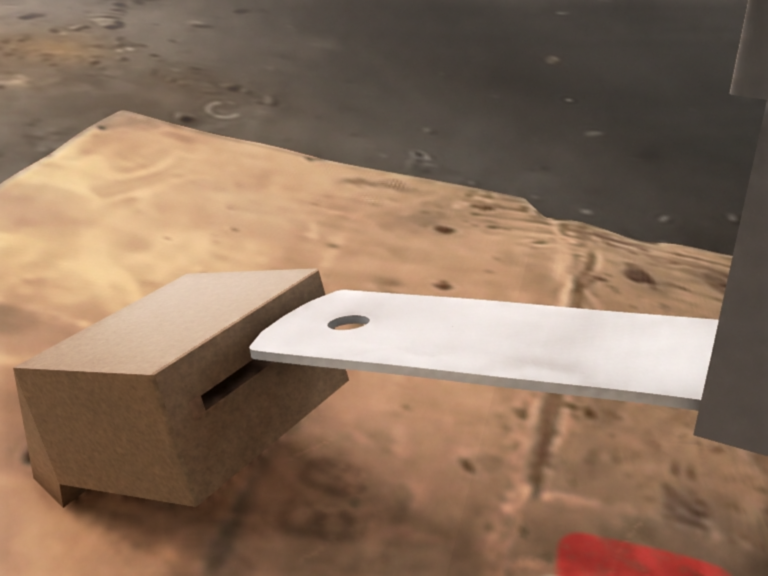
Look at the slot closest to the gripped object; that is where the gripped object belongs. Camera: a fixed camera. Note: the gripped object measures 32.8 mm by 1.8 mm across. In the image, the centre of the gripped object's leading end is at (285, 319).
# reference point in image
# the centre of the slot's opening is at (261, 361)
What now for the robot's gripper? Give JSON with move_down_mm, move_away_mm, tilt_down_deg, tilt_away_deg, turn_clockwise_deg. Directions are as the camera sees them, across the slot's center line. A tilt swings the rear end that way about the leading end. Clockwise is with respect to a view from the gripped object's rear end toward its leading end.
{"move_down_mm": 8.4, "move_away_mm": -3.2, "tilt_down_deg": -4, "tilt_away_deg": -6, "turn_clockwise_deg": -3}
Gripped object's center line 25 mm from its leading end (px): (396, 330)
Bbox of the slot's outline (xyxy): [200, 319, 314, 410]
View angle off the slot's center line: 47°
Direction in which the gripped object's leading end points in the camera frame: [-0.87, -0.06, 0.49]
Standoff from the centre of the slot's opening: 3 mm
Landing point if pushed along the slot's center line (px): (273, 319)
